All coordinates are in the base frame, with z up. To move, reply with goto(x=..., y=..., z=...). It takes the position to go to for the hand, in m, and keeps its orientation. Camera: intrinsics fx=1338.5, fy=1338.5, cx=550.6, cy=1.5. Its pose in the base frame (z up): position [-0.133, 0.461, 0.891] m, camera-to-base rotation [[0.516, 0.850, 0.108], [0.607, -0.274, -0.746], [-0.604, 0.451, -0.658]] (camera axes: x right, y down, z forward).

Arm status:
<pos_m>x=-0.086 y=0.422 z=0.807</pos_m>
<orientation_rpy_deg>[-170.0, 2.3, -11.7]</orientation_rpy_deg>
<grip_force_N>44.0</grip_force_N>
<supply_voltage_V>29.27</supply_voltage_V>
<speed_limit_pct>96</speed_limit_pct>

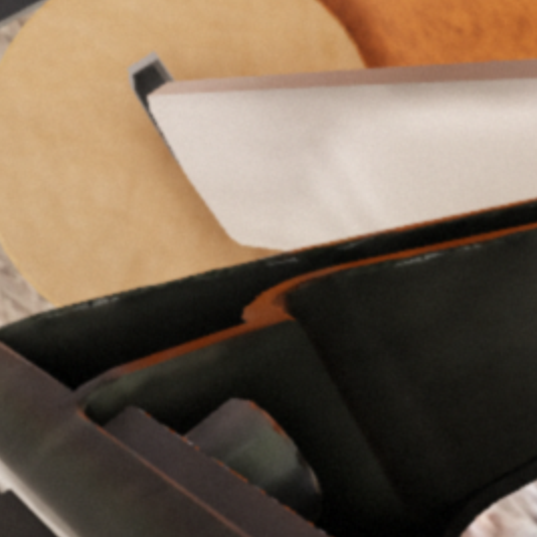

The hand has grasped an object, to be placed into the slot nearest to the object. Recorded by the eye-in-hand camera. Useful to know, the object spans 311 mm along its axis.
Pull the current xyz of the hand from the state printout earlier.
x=-0.086 y=0.422 z=0.807
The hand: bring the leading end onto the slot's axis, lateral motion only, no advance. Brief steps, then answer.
Now at x=-0.086 y=0.422 z=0.807
Move by x=-0.003 y=0.001 z=-0.002
x: -0.086 - 0.003 = -0.089
y: 0.422 + 0.001 = 0.423
z: 0.807 - 0.002 = 0.805
Answer: goto(x=-0.089, y=0.423, z=0.805)
